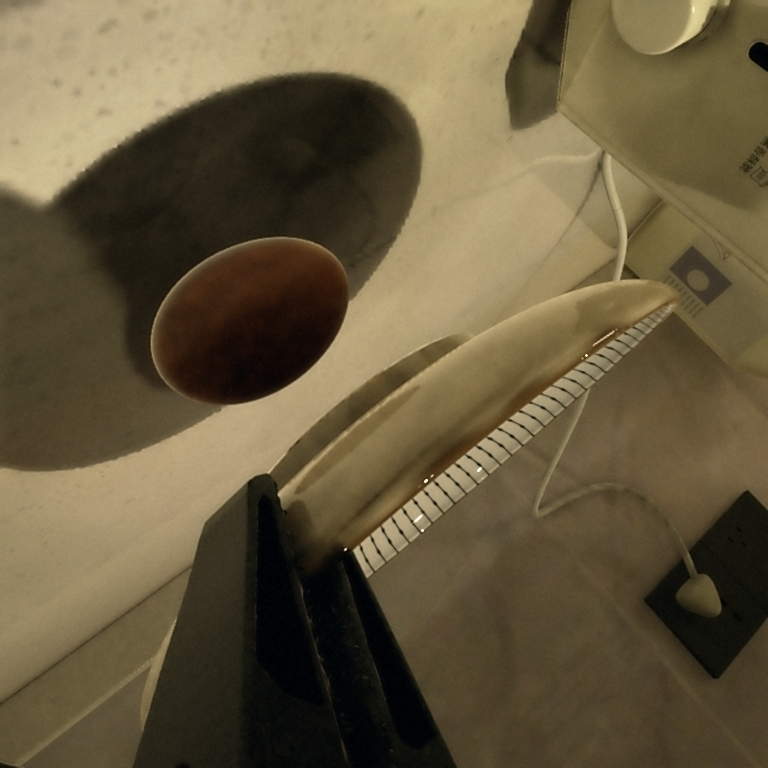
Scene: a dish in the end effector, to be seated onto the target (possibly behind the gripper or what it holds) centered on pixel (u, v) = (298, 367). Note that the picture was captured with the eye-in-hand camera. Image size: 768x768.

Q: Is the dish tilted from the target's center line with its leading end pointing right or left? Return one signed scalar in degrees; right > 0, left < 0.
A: 0
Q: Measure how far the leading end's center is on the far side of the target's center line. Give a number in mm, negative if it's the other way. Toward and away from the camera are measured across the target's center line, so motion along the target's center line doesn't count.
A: 16.8
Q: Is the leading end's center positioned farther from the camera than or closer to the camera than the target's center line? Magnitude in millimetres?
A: 16.8 mm farther
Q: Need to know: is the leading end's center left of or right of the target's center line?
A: Right
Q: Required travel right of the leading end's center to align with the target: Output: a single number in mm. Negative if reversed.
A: -2.8
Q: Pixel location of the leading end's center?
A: (361, 429)
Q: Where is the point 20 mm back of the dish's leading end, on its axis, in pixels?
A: (405, 481)
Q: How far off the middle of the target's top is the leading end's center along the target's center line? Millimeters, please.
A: 21.8 mm
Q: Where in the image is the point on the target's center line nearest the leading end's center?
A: (346, 426)
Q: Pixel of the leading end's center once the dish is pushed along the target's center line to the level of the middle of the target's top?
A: (316, 375)
